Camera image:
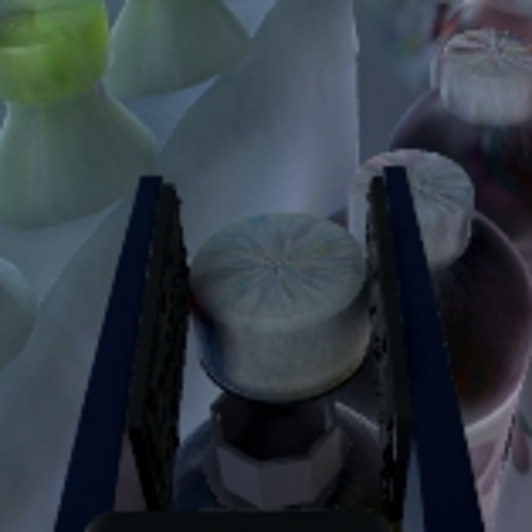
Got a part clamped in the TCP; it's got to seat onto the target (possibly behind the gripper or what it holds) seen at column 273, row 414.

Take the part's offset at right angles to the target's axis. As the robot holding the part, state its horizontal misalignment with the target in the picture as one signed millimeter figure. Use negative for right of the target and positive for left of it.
-3.3 mm
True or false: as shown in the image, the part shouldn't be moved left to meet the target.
False
